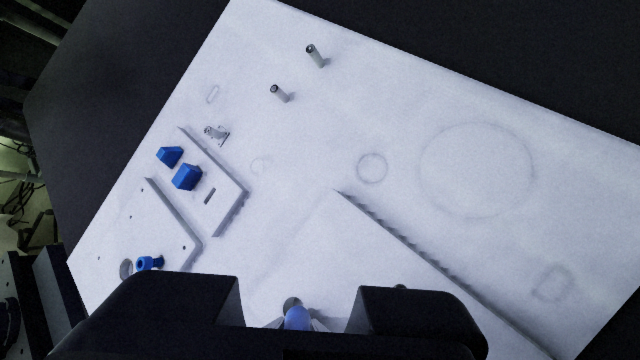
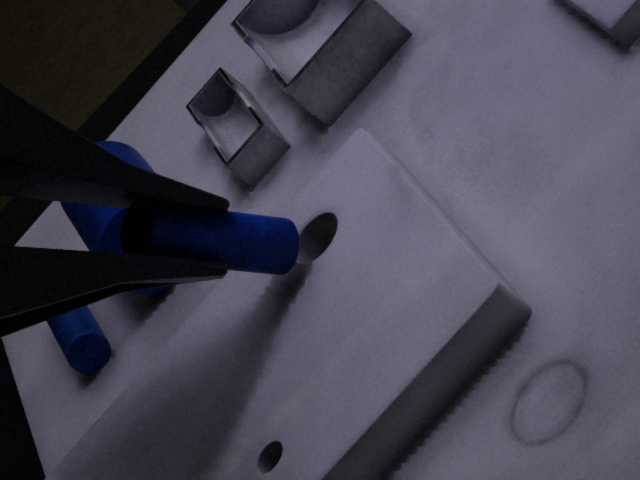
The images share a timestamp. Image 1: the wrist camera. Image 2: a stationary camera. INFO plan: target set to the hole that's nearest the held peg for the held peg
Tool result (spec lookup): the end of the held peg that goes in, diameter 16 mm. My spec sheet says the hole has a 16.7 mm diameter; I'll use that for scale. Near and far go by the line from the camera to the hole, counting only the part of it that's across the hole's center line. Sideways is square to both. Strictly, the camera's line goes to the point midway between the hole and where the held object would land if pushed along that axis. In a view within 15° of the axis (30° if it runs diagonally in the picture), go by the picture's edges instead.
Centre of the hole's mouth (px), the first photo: [293, 310]
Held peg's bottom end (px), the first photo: [297, 318]
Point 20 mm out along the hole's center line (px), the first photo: [277, 318]
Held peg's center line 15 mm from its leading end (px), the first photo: [296, 327]
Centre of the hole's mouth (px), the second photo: [315, 237]
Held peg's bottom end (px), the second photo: [283, 246]
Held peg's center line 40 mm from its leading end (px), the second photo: [163, 233]
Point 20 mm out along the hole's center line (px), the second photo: [265, 199]
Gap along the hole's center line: 7.2 mm
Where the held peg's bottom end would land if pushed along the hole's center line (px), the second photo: [301, 260]
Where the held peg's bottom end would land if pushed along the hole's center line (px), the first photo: [303, 315]

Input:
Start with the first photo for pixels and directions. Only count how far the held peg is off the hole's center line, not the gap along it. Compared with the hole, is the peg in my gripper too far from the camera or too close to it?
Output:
It's too close to the camera.

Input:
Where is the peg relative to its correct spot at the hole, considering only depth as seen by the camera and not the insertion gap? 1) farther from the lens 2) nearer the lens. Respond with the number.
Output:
2

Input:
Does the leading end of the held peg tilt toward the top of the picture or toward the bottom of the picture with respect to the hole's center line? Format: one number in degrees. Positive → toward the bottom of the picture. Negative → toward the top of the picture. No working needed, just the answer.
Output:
-15

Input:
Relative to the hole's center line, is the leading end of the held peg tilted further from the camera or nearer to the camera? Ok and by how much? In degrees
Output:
Further, 23°

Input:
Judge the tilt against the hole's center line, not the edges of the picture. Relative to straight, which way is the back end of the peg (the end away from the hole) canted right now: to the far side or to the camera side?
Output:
Camera side
